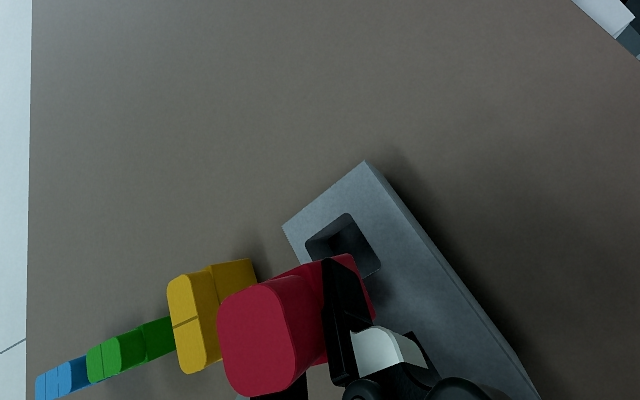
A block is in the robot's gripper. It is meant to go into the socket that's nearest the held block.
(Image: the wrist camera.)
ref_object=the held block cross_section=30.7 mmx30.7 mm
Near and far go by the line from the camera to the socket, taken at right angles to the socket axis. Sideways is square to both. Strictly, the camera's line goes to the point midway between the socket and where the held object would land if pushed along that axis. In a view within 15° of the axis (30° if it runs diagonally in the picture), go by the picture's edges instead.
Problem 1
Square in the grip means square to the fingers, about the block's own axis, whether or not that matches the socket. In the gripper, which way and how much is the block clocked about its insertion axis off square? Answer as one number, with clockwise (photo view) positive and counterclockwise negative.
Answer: 8°
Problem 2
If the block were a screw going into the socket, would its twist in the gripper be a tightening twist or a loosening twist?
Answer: It would be a tightening twist of 8 degrees.
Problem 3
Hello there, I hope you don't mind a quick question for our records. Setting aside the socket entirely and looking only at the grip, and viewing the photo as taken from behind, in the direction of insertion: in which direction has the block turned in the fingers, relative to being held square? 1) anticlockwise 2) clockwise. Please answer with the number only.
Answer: 2
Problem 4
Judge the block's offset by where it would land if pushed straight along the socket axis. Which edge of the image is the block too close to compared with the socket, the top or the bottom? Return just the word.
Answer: bottom
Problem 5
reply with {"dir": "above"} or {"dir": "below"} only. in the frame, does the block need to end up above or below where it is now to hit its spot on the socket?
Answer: {"dir": "above"}
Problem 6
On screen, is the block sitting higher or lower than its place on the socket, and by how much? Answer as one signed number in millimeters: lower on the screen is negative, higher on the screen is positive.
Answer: -16.9 mm
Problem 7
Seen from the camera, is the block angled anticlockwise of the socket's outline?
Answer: No
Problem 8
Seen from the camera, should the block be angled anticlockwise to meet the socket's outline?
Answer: Yes
